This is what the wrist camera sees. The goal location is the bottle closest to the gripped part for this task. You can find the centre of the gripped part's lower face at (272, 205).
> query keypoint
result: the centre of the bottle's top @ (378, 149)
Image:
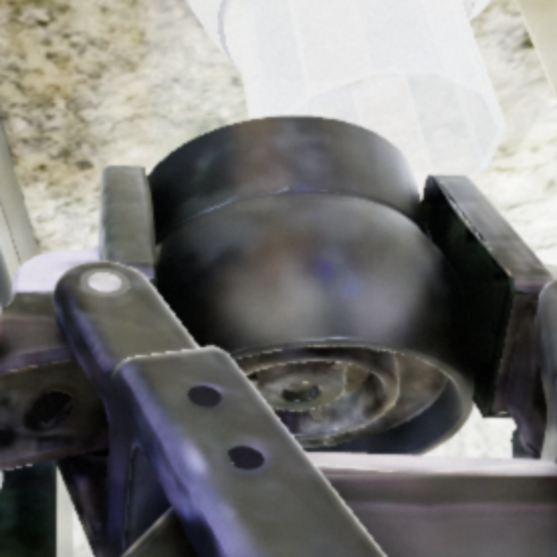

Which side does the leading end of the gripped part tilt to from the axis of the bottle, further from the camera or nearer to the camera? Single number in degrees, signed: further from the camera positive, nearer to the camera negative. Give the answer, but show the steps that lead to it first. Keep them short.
If it were straight, the gripped part would be seen about 55° from end-on
It's seen about 54° from end-on
Its back end leans 55 - 54 = 1° nearer to the camera, so its leading end points further from the camera
Final answer: 1
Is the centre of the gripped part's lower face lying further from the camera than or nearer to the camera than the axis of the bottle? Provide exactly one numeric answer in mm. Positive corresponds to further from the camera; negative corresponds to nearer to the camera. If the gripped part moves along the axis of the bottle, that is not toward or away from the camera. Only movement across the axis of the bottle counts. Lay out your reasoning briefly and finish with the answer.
Leading end at (272, 205), bottle at (378, 149)
Gap along the axis ≈ 7.5 mm
Pushed straight on, it lands at (267, 171)
Its miss has a component of 1.1 px further from the camera
Scale that way ≈ 3.49 px/mm
Offset = 1.1 / 3.49 = 0.3 mm
Final answer: 0.3
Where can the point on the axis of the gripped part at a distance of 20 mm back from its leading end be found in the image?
(288, 307)
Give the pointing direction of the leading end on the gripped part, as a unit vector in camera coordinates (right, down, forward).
[0.01, -0.76, 0.65]
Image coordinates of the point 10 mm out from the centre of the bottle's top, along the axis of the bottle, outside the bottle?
(389, 196)
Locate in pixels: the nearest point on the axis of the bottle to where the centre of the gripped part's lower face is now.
(386, 184)
